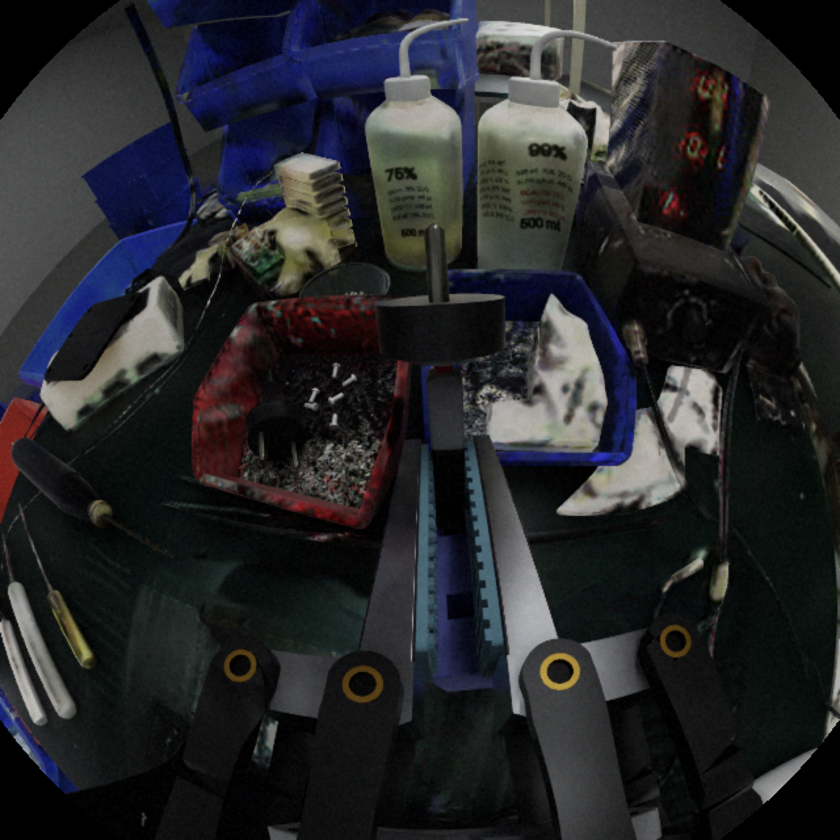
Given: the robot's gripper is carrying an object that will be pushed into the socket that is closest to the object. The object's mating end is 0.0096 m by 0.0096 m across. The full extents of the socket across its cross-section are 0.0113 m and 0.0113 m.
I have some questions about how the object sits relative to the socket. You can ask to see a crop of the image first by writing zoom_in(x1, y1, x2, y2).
zoom_in(340, 420, 520, 600)
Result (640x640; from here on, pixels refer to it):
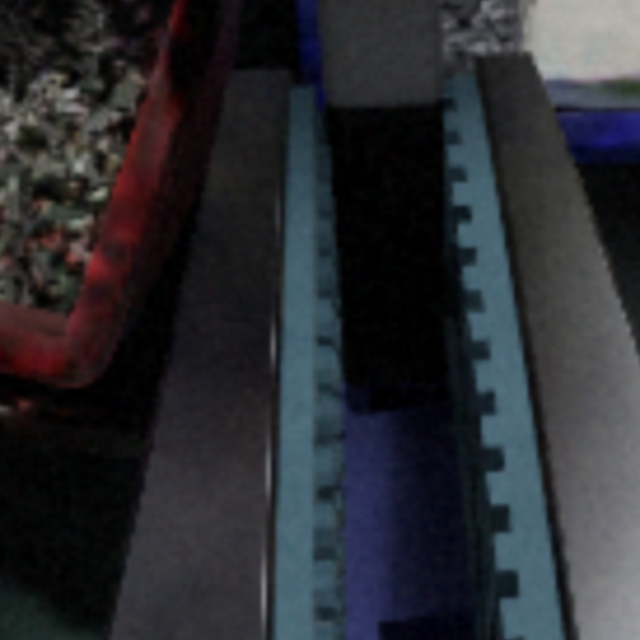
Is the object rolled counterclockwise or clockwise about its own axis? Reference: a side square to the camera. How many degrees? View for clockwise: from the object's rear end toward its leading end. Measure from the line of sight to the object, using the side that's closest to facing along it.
clockwise, 0.9°
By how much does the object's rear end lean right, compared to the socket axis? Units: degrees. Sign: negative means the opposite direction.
+11.8
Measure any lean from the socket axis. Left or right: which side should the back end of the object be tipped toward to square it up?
Left
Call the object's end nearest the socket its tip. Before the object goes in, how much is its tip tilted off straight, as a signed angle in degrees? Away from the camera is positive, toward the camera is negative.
-13.1°
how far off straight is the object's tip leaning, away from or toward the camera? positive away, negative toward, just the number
-13.1°
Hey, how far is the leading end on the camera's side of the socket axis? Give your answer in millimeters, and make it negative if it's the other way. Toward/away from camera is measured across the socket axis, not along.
+2
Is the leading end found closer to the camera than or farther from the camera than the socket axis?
closer
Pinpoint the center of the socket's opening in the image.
[403, 358]
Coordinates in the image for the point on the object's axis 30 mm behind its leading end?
[383, 62]
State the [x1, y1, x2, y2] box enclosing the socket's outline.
[342, 300, 469, 417]
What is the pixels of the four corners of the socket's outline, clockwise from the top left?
[342, 320], [456, 300], [469, 397], [347, 417]
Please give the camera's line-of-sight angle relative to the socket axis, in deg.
35.7°
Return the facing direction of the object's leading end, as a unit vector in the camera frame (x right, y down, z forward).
[0.08, 0.91, 0.40]
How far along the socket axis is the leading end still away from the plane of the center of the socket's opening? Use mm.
4 mm
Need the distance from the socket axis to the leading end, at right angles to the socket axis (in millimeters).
2 mm
